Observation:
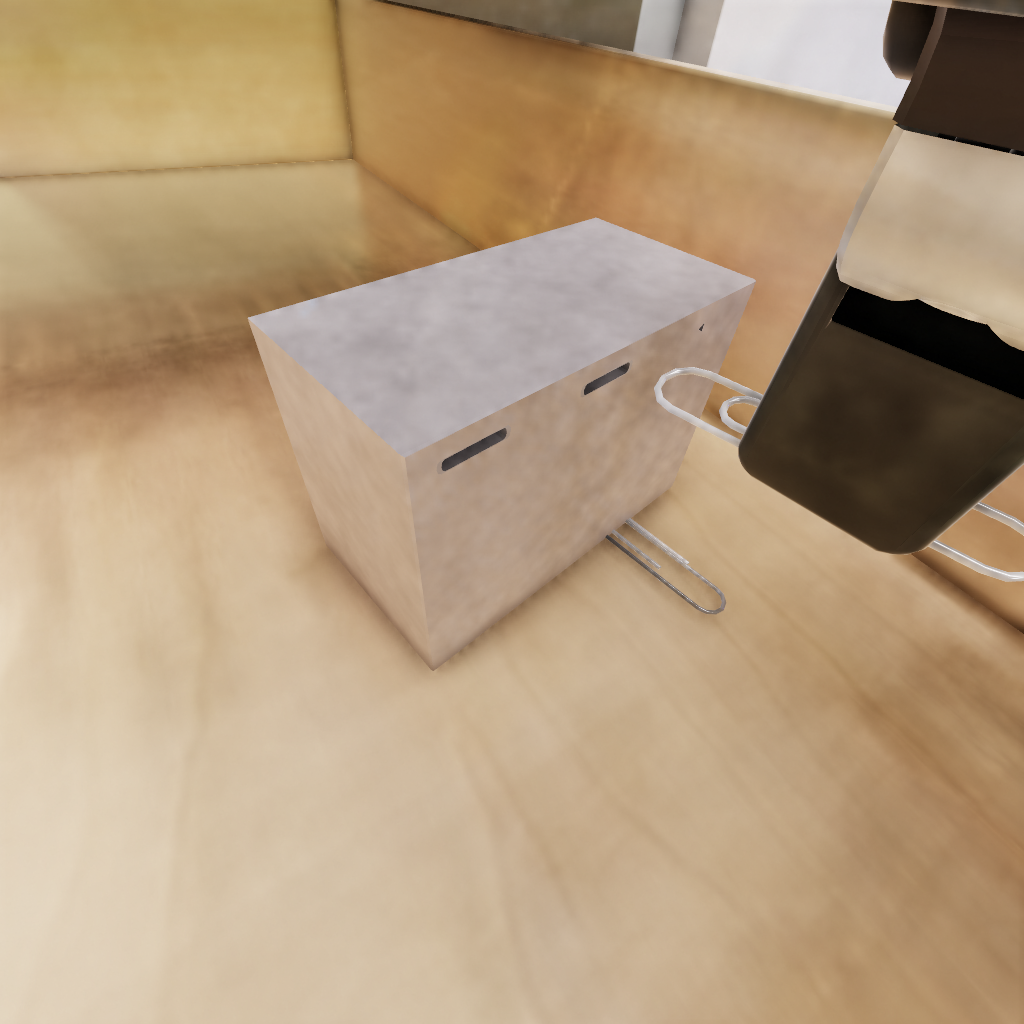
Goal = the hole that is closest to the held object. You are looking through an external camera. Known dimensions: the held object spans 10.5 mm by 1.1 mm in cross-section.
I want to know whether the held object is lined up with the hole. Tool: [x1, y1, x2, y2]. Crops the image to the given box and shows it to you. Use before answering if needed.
[490, 240, 770, 520]
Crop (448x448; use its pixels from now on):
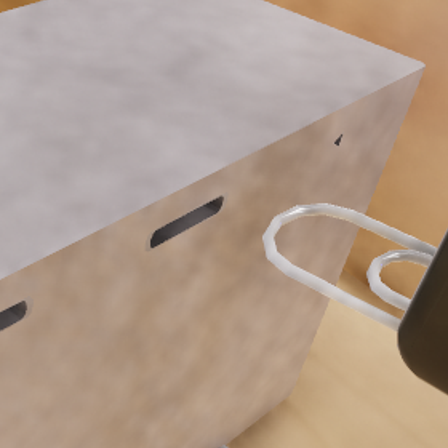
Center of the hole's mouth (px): [187, 221]
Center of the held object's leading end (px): [273, 219]
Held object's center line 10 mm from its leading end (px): [366, 264]
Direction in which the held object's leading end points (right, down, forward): [-0.69, -0.54, 0.49]
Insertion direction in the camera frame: [-0.68, -0.57, 0.47]
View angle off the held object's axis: 66°
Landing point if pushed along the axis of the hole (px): [207, 183]

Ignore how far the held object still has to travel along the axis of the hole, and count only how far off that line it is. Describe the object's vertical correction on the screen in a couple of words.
Move it down

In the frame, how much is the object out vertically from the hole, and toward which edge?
4.1 mm, toward the top edge

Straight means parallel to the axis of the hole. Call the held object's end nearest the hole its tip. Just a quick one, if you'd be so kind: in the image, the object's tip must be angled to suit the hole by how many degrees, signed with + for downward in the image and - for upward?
-2°

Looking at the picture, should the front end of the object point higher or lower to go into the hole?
higher

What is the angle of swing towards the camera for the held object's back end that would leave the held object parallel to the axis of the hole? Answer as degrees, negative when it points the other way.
-1

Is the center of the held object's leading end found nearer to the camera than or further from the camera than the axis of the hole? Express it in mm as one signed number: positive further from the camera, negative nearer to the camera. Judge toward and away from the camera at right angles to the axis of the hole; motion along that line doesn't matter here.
-0.3

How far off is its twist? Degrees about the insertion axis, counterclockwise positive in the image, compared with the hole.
+12

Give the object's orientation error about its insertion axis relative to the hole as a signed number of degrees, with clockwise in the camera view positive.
-12°
